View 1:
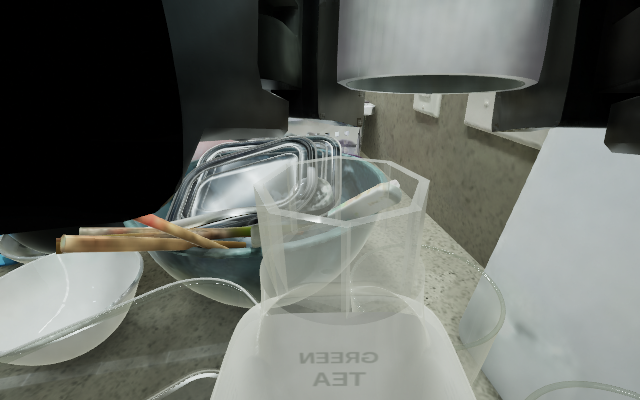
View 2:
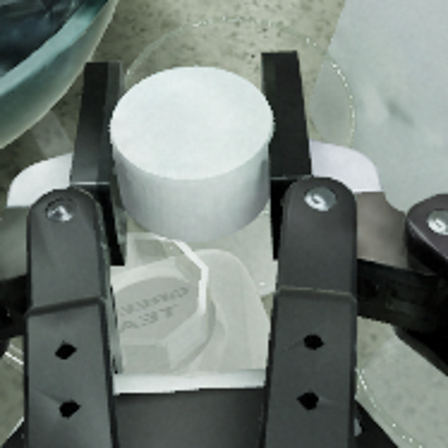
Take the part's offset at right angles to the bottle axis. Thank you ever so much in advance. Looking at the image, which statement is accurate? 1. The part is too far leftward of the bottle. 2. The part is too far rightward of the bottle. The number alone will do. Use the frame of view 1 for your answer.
2
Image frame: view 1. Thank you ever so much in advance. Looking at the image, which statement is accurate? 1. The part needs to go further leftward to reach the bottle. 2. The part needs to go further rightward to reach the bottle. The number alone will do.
1
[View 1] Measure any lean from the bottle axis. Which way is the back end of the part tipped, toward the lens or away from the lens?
Away from the lens
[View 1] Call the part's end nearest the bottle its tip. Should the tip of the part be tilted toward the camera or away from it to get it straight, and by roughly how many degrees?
Away from the camera, 12°
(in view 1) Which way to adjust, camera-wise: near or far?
Near.
